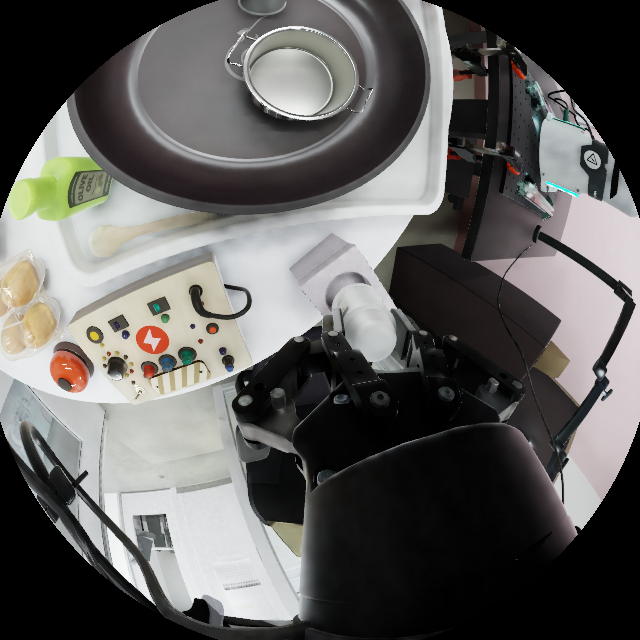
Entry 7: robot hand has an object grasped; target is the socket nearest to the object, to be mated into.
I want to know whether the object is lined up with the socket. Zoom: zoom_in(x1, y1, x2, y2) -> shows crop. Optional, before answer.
zoom_in(290, 240, 440, 390)
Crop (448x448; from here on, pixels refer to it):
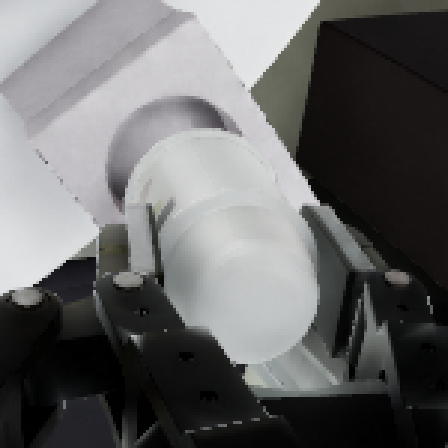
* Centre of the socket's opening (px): (178, 166)
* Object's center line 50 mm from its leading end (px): (236, 270)
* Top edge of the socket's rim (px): (180, 94)
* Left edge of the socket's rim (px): (105, 168)
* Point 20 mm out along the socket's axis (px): (193, 184)
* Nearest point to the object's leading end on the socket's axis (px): (198, 191)
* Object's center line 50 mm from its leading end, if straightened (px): (259, 276)
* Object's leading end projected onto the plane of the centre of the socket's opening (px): (182, 180)
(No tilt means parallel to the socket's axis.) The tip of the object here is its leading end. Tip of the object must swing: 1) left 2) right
1
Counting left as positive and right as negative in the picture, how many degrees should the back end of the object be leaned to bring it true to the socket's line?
-6°
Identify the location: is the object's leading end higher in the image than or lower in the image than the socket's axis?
Lower
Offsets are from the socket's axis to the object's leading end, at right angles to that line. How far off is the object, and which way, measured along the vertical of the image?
4.6 mm toward the bottom
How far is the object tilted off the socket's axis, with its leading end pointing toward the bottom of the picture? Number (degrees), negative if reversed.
+2
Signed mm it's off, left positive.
-1.6 mm
